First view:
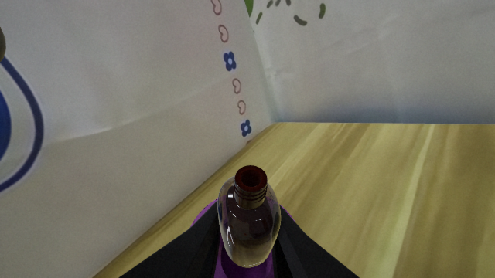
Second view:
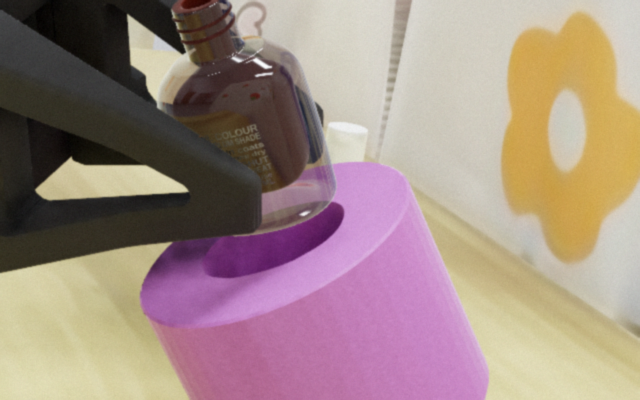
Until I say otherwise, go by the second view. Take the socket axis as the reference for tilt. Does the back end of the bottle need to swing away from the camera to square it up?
Yes
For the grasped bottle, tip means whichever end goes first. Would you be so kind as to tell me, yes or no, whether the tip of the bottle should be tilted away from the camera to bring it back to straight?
No
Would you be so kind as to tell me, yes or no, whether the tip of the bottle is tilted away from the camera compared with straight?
Yes
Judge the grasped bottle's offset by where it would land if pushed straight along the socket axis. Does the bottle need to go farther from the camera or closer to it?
Farther from the camera, by 3 mm.
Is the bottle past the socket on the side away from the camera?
No
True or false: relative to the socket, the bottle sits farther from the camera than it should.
False
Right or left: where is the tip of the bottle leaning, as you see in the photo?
left
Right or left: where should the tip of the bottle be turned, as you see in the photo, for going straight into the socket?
right
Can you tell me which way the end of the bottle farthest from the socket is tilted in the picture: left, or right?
Right
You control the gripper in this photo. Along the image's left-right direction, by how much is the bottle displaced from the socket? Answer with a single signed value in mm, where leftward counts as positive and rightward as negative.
-3 mm
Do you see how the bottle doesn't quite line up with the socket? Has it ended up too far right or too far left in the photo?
It's ended up too far right.
